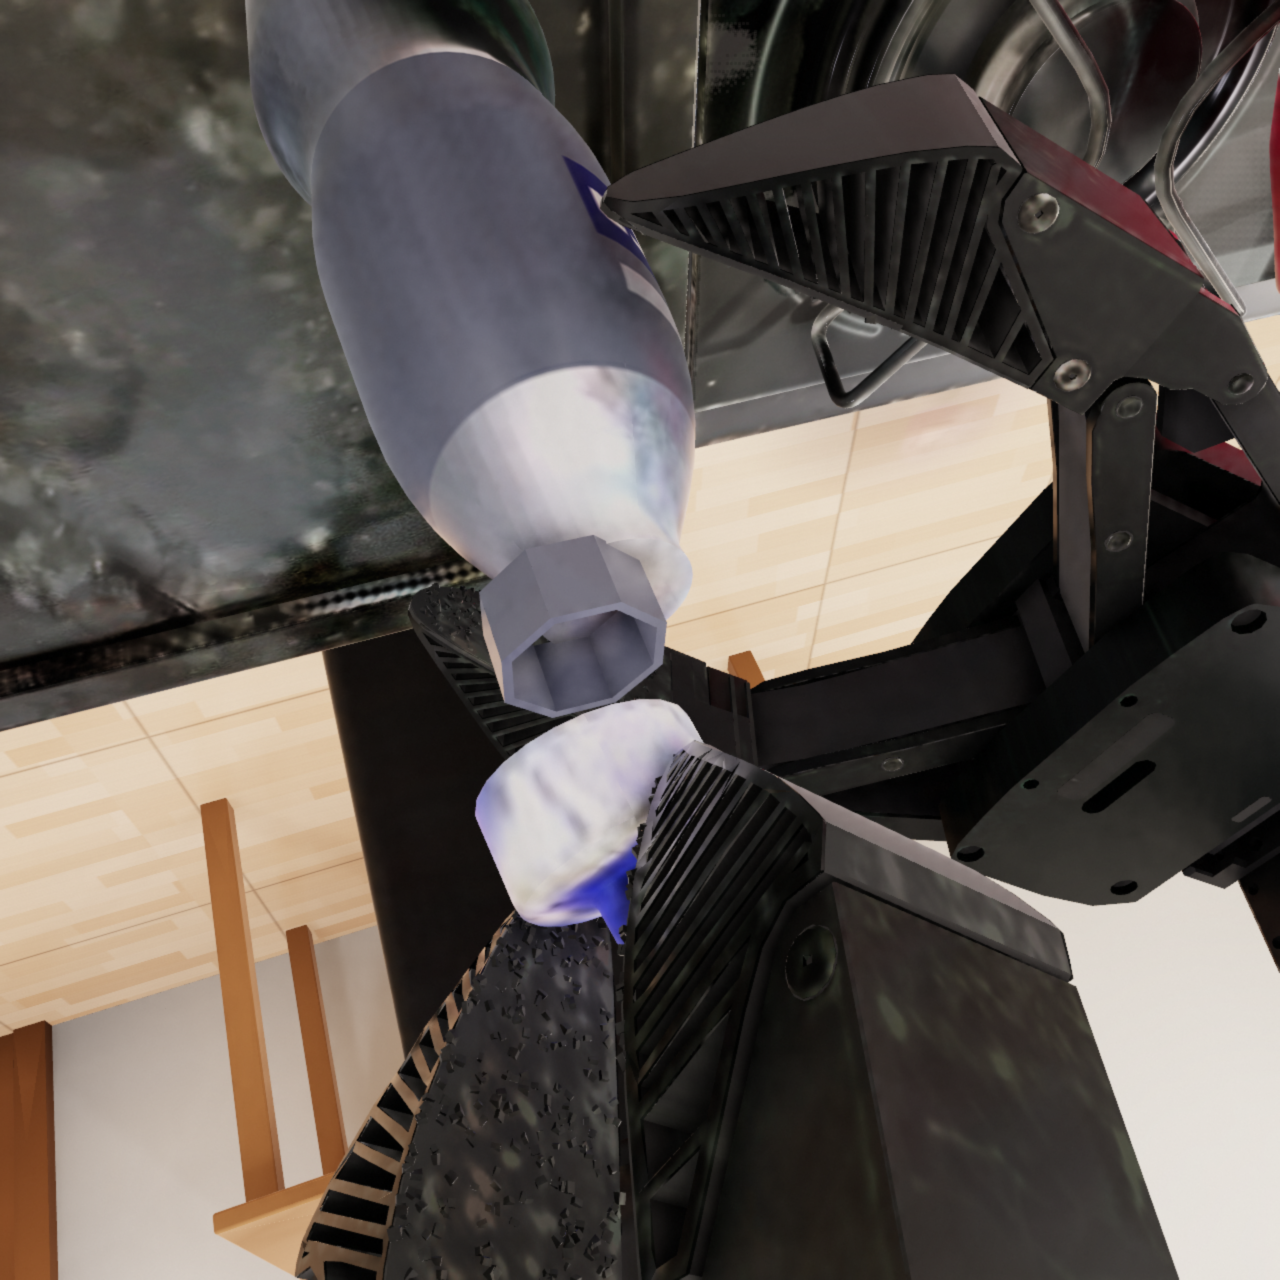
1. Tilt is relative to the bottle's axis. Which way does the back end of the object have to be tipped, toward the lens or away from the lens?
Toward the lens

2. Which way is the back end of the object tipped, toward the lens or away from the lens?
Away from the lens

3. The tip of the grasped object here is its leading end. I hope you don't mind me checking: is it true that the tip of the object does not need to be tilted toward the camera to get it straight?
Yes

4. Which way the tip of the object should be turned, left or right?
It should be turned to the right.

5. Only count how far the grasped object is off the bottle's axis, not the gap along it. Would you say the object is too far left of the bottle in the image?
Yes

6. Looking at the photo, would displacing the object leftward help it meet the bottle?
No

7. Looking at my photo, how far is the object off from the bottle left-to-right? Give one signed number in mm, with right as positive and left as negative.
-5.0 mm
